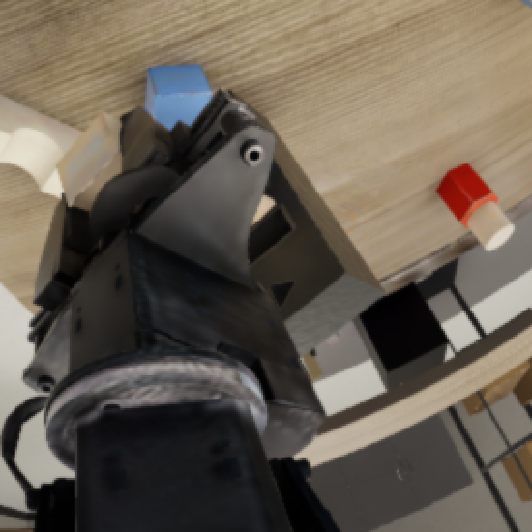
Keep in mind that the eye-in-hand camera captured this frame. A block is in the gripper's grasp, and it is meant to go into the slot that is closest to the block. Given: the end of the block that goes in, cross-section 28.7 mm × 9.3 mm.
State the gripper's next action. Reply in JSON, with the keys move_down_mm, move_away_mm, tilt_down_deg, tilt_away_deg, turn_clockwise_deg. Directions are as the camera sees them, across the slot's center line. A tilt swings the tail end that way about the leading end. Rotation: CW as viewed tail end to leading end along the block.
{"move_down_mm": 6.8, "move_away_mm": -3.9, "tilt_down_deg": -7, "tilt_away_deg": 5, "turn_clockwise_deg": 0}

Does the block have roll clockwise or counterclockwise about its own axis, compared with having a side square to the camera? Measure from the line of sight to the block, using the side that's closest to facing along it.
Clockwise

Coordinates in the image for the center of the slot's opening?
(257, 242)

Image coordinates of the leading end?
(252, 222)

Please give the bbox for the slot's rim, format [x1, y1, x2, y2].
[224, 207, 292, 277]

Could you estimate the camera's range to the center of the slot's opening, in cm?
23.3 cm

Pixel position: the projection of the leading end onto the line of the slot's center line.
(250, 239)

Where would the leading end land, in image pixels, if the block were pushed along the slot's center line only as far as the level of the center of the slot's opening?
(259, 226)

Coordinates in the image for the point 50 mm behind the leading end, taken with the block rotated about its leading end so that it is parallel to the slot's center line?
(173, 177)
